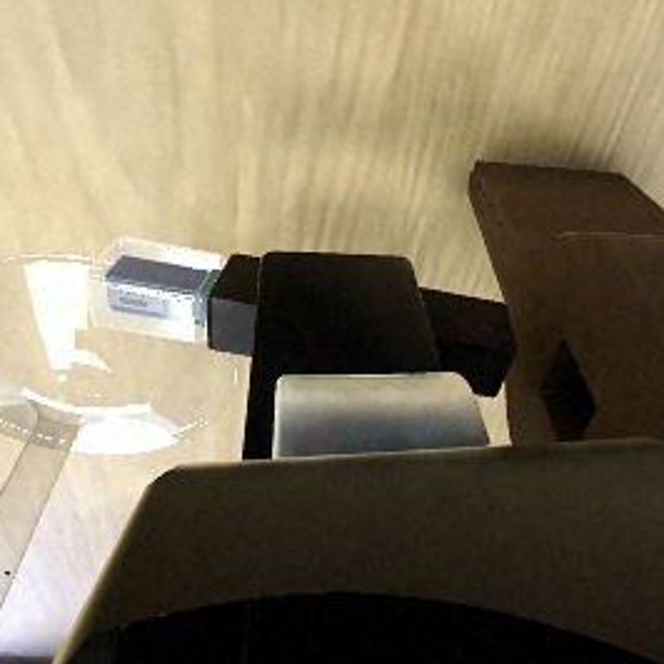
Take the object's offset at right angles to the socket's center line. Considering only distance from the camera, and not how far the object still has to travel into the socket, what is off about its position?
It is too far from the camera
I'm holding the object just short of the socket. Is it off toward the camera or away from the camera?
It's off away from the camera.
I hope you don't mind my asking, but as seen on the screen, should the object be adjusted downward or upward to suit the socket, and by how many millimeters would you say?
Downward, 6.5 mm
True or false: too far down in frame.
False
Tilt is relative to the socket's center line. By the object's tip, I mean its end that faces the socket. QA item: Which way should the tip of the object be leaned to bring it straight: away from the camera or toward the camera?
The tip should be leaned 3.6° away from the camera.
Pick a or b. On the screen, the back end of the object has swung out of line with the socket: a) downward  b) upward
b
